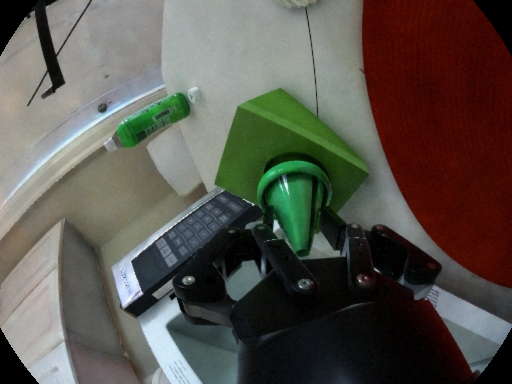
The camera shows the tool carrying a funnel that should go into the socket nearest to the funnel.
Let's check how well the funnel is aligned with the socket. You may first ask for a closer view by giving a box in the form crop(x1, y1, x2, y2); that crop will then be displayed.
crop(210, 120, 390, 300)
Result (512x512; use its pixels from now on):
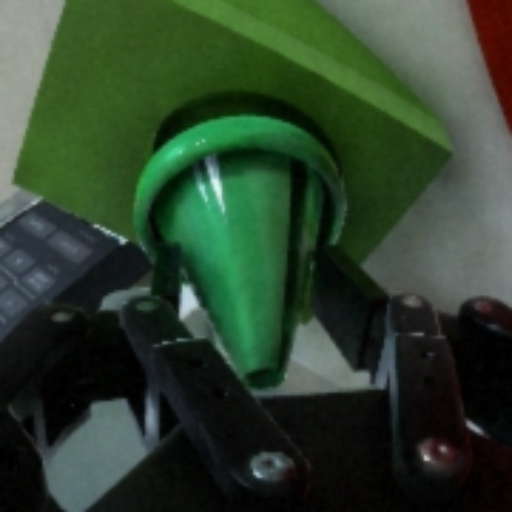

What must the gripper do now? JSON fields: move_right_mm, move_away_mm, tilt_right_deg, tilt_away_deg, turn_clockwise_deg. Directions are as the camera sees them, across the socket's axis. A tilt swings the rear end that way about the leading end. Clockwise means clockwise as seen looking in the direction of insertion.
{"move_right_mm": -0.7, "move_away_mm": -1.5, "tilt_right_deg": -14, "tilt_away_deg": -2, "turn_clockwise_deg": 0}

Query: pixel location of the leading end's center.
(239, 204)

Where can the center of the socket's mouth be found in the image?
(241, 183)

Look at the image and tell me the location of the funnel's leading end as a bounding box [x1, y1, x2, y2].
[135, 115, 339, 274]

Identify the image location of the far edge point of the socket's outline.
(224, 257)

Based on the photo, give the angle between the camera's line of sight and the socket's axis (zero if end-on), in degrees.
34°

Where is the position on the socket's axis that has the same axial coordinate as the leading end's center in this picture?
(237, 200)

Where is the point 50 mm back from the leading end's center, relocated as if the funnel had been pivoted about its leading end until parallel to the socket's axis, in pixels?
(212, 309)

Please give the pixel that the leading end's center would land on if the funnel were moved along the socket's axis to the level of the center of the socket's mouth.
(242, 187)
